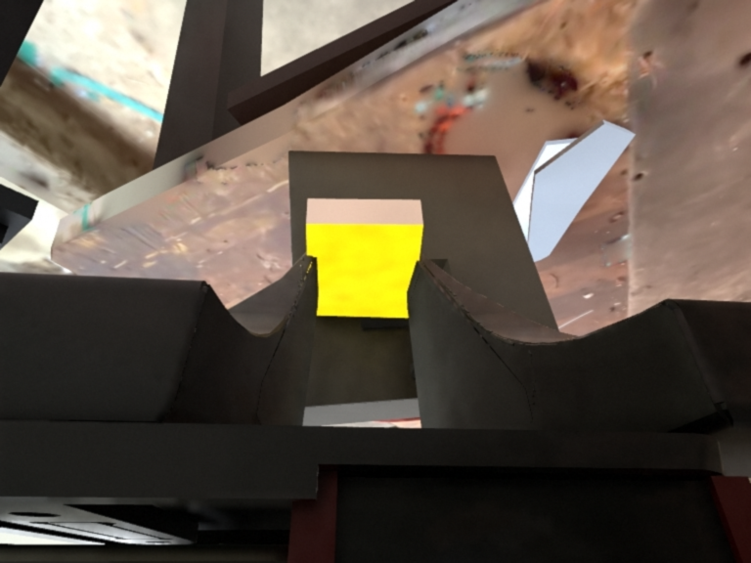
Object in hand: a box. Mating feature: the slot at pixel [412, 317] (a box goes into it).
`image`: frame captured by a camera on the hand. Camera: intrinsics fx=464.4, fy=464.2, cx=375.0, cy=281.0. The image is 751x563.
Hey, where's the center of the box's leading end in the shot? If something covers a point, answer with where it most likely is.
(360, 305)

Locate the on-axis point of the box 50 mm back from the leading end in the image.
(378, 216)

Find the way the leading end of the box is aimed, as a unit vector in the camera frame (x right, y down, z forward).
[-0.13, 0.53, 0.84]

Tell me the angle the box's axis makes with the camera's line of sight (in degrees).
30°

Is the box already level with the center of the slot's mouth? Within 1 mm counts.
yes

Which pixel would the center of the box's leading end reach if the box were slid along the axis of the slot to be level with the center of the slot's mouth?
(360, 306)

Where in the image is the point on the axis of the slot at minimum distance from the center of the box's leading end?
(412, 316)

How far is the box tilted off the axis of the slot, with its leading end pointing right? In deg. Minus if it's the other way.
1

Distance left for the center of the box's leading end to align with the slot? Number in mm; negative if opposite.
-19

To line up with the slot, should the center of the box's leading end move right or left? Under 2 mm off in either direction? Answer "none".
right

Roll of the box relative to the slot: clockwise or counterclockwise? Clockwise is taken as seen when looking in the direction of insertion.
clockwise

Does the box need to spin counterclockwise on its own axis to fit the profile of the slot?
yes
